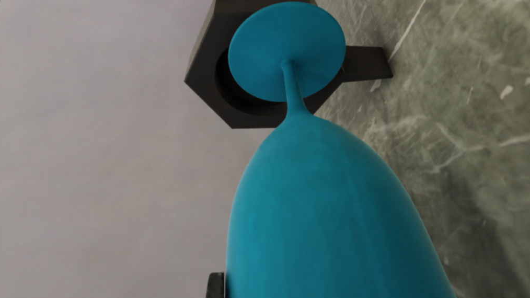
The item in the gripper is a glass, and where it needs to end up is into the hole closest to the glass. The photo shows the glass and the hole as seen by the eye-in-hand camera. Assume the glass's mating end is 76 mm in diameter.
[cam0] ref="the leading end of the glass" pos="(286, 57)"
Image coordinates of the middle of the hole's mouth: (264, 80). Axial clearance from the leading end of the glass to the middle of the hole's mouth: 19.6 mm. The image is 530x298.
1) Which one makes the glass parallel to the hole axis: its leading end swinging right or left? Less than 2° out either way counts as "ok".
Right

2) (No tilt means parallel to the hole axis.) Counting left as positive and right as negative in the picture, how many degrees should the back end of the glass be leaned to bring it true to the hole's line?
5°

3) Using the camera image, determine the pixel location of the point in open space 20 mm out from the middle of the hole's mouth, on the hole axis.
(264, 97)

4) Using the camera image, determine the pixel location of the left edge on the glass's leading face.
(228, 62)

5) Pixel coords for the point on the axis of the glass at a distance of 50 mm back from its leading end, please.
(297, 112)

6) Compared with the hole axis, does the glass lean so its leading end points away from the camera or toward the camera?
Toward

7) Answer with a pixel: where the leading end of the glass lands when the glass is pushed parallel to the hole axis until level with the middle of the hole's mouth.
(285, 40)

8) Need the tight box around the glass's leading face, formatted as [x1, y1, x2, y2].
[228, 0, 345, 100]

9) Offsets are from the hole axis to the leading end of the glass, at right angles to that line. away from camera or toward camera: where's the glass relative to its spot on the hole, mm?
toward camera, 33.5 mm

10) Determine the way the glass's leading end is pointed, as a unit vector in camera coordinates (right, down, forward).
[-0.08, -0.79, 0.61]

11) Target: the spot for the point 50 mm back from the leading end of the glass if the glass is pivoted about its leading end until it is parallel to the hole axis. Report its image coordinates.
(290, 110)
